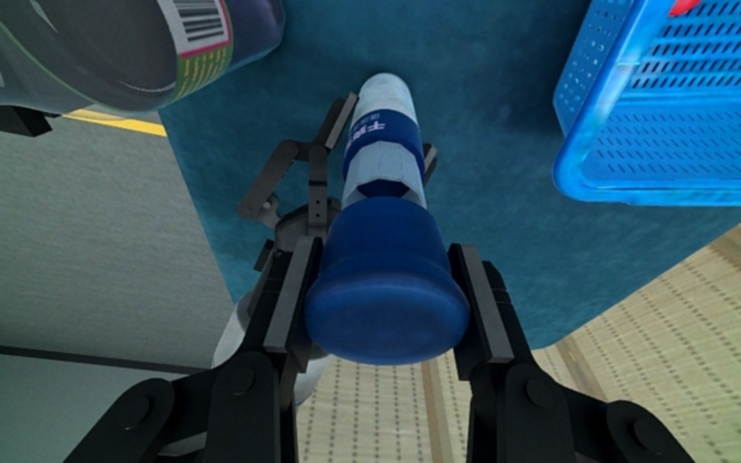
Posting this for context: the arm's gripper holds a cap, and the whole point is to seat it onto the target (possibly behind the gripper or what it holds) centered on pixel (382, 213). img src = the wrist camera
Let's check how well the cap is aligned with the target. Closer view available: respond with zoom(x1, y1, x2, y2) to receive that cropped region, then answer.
zoom(260, 110, 520, 370)
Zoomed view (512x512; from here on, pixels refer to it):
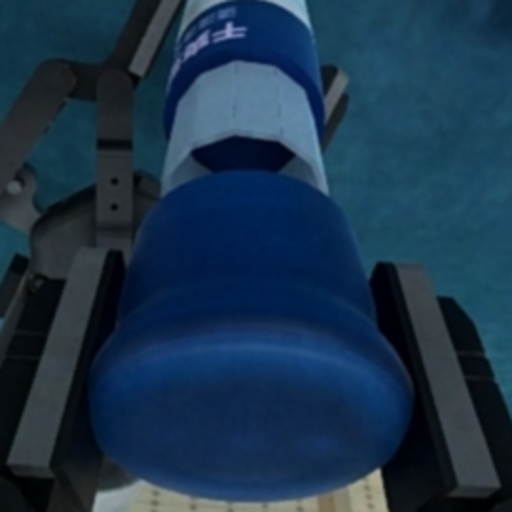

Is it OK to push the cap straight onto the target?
Yes. It's lined up and straight, so push it straight on.
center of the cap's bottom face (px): (244, 263)
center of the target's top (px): (242, 203)
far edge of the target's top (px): (242, 263)
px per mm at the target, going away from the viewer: 3.4
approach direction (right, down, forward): [0.05, -0.68, 0.74]
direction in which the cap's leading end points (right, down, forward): [0.03, -0.65, 0.76]

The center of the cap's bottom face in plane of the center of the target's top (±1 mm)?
no
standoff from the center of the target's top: 19 mm
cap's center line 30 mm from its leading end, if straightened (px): (243, 396)
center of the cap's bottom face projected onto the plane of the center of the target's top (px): (244, 203)
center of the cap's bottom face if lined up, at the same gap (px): (241, 263)
